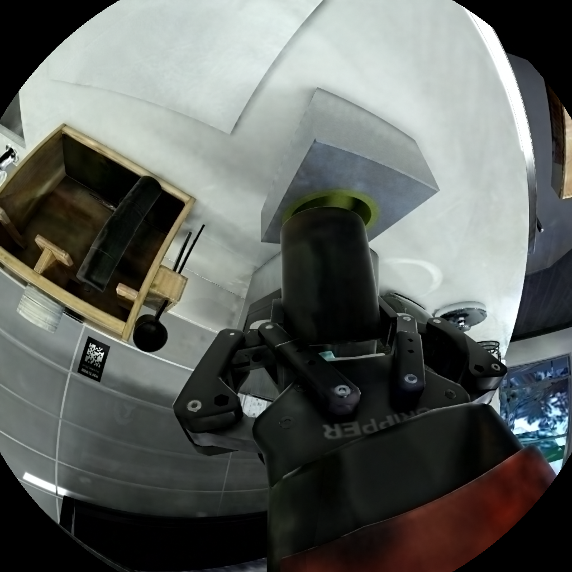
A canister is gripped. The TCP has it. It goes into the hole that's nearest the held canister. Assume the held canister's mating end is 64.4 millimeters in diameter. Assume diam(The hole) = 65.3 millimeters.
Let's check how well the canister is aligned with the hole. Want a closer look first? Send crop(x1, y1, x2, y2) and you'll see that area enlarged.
crop(200, 150, 420, 370)
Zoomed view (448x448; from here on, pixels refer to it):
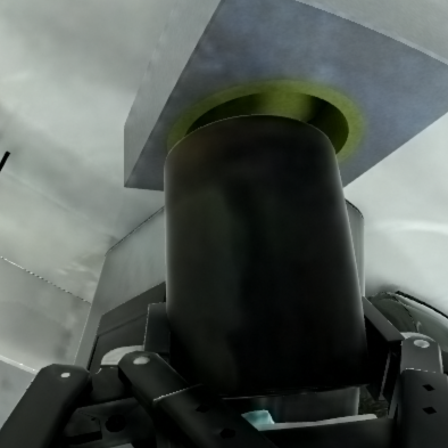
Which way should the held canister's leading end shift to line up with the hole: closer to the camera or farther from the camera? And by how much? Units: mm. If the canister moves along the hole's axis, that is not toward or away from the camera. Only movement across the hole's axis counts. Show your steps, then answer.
Leading end at [249, 162], hole at [266, 143]
Gap along the axis ≈ 9.4 mm
Pushed straight in, it lands at [246, 140]
Its miss has a component of 5.4 px closer to the camera
Scale that way ≈ 1.36 px/mm
Offset = 5.4 / 1.36 = 4.0 mm
=> 4.0 mm farther
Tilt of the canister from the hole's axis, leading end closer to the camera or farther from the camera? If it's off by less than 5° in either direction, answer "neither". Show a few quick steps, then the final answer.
Leading end at [249, 162]
50 mm back along its center line: [263, 293]
If it were straight, that would be at [264, 294]
The difference has a component of 0.4 px closer to the camera
At about 0.69 px/mm, that's 0.4 / 0.69 = 0.6 mm
Its tail end leans asin(0.6 / 50) = 1° that way, so its leading end points farther from the camera
=> neither
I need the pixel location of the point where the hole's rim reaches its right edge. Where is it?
[349, 134]
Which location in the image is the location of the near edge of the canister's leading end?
[240, 112]
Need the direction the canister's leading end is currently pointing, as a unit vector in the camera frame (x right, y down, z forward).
[-0.04, -0.96, 0.29]
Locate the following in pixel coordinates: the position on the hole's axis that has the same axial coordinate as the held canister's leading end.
[269, 164]
